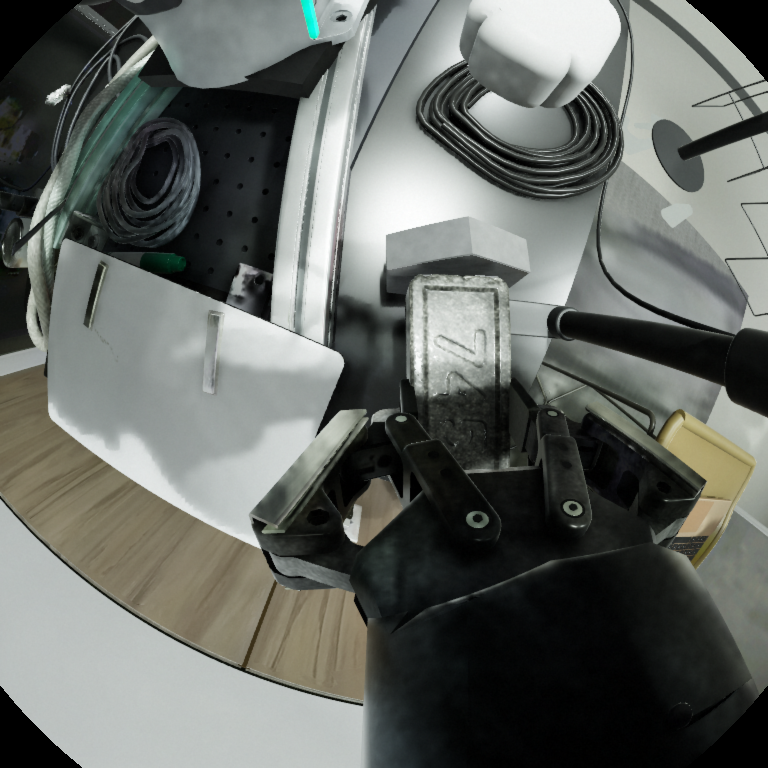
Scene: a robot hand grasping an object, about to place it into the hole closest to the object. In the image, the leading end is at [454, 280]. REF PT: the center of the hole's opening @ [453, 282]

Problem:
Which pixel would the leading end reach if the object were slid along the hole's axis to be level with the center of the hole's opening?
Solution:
[453, 265]

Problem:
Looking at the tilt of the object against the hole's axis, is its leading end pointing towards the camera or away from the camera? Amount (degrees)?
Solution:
0°

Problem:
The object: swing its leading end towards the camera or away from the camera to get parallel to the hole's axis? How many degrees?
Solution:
0°

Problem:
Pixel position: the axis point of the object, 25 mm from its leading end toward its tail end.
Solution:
[456, 326]

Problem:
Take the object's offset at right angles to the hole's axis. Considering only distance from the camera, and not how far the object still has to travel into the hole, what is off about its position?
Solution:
It is too close to the camera

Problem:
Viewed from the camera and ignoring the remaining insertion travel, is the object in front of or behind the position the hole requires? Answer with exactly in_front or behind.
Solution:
in_front

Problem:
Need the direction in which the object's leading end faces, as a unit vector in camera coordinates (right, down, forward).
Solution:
[-0.02, -1.00, -0.02]

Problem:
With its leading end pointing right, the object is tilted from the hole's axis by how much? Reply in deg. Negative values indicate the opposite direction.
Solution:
+1

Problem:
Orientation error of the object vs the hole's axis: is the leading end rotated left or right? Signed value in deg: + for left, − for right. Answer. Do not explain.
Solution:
-1

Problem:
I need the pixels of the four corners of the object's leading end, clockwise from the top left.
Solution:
[414, 271], [501, 274], [486, 287], [410, 286]

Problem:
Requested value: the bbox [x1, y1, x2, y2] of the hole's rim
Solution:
[410, 274, 500, 289]

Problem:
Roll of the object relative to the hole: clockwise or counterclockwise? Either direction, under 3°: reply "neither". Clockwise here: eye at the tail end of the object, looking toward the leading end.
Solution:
neither

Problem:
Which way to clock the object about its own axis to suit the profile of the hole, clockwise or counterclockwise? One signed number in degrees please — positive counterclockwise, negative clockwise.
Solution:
0

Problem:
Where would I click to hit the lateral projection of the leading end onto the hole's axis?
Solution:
[454, 294]

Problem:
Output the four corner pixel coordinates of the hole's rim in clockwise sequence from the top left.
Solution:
[414, 274], [500, 276], [487, 289], [410, 288]
